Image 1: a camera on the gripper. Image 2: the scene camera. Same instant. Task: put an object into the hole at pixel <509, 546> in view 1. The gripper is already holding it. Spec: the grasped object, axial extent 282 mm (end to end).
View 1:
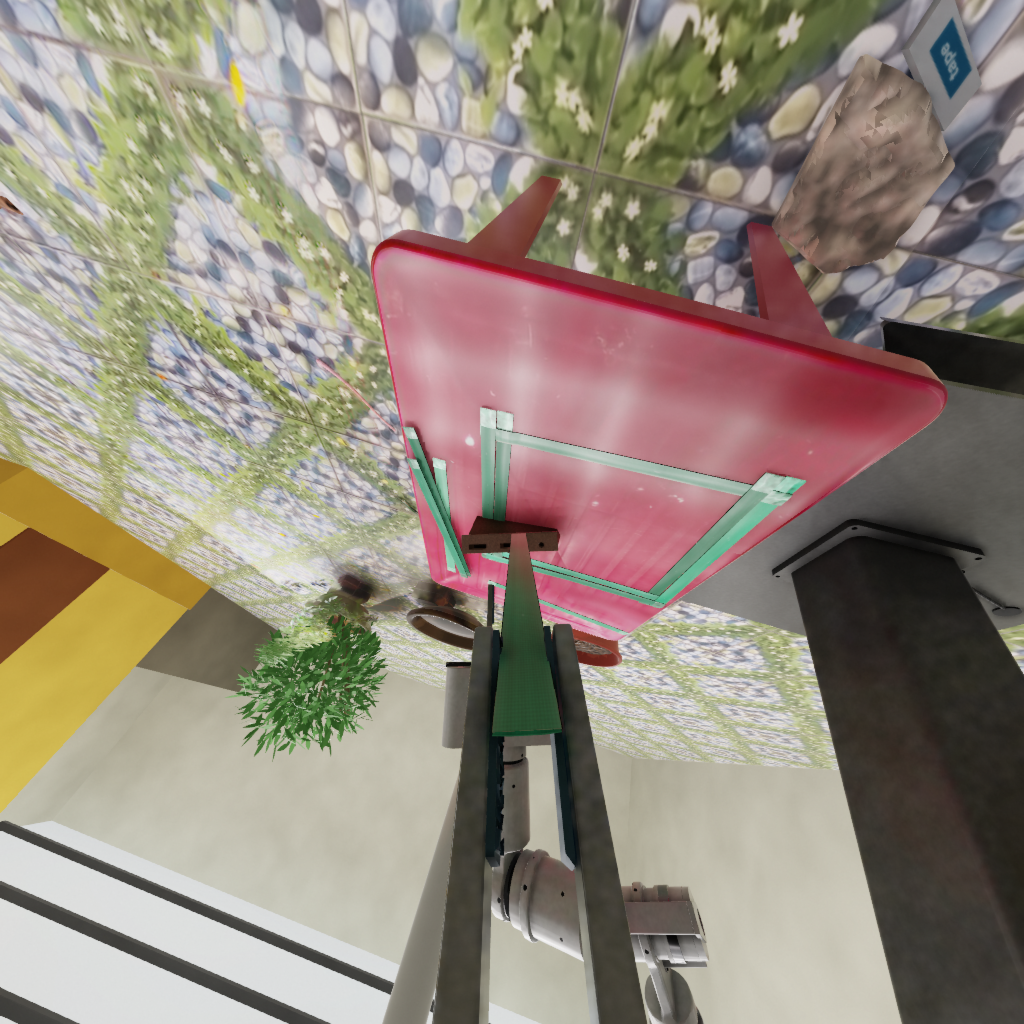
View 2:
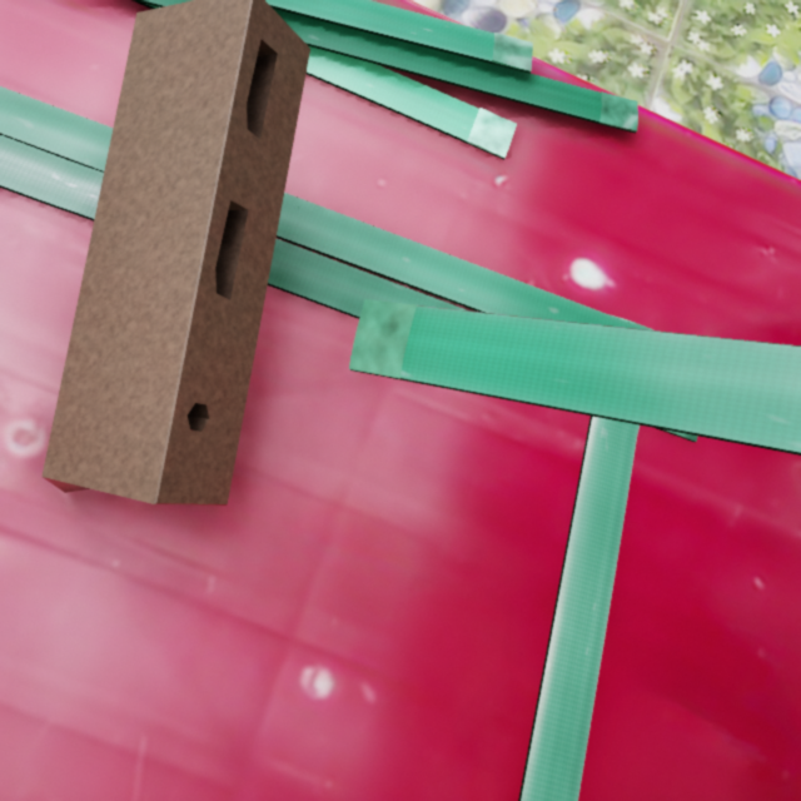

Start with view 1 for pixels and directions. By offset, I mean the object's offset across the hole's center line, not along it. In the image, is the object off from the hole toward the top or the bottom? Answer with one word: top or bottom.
top

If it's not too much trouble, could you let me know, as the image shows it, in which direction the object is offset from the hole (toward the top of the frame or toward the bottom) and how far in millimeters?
Toward the top of the frame, 14.2 mm

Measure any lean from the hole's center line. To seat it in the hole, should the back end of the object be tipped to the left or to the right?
left

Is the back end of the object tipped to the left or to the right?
right

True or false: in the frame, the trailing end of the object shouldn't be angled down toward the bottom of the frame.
True

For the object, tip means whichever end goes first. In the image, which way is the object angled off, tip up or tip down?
Tip up

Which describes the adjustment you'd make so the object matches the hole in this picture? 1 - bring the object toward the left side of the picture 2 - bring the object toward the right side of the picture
1

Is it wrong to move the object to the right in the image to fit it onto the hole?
Yes
